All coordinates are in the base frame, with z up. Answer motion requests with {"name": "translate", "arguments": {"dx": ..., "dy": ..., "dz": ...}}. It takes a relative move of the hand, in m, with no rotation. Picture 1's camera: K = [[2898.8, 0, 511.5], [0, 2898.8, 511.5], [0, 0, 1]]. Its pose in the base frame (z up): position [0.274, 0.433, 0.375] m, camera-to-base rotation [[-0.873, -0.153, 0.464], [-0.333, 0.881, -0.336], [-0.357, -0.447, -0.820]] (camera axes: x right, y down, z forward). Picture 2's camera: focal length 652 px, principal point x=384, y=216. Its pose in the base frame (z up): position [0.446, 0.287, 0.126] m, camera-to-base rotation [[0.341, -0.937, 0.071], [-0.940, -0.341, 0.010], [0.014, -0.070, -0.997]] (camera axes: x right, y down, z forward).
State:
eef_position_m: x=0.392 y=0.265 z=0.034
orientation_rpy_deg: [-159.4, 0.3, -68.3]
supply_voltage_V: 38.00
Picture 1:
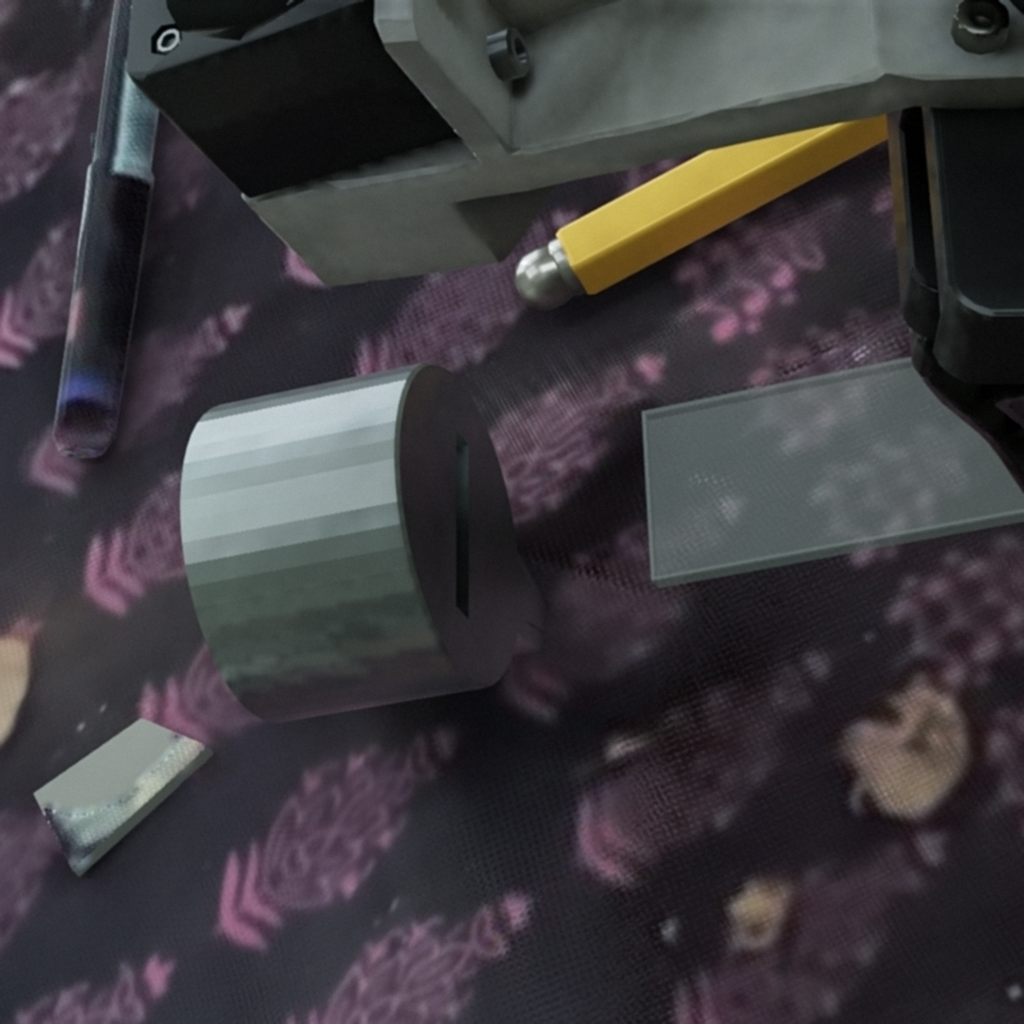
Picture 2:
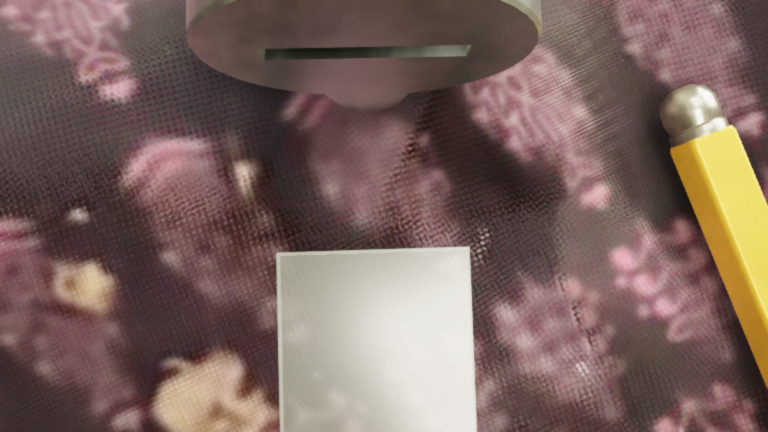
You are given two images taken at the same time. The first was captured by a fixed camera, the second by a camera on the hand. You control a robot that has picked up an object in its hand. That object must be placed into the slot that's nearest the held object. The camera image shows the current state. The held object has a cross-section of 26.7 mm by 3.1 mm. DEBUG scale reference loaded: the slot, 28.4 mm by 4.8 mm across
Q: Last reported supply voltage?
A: 38.00 V

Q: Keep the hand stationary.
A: {"name": "translate", "arguments": {"dx": 0.000, "dy": 0.000, "dz": 0.000}}

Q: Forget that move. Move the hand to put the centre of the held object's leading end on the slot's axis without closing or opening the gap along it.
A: {"name": "translate", "arguments": {"dx": 0.000, "dy": 0.000, "dz": 0.004}}
